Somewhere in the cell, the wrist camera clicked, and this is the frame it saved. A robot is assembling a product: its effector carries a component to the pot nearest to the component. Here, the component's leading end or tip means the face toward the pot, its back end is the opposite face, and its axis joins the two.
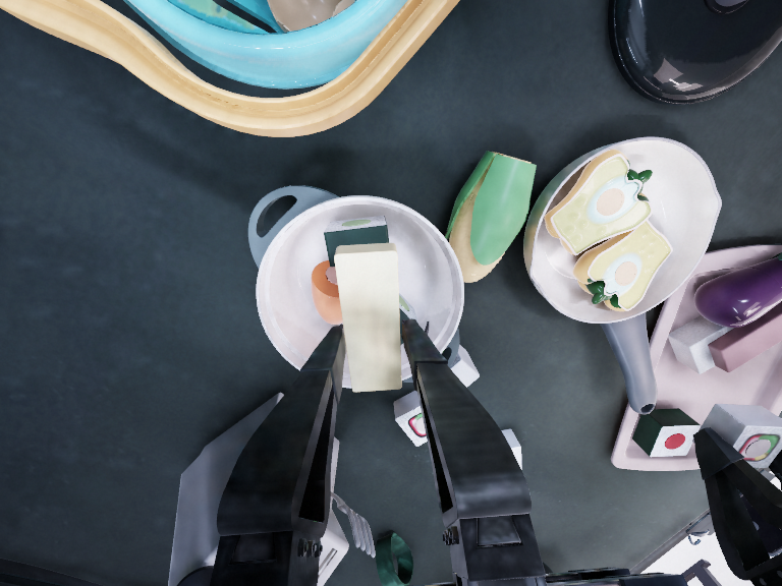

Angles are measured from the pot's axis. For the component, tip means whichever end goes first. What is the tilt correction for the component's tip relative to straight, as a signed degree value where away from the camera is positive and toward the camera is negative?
+7°
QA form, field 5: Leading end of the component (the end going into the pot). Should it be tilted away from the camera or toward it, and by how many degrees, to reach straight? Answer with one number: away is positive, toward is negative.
7°
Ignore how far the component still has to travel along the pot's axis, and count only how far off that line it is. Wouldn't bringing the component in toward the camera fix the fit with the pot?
No
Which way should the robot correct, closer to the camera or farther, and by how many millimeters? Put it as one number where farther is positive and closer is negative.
+5 mm
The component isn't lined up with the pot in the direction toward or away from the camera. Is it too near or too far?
Too near
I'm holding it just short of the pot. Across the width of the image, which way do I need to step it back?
To the left.
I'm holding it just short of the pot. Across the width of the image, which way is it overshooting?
To the right.
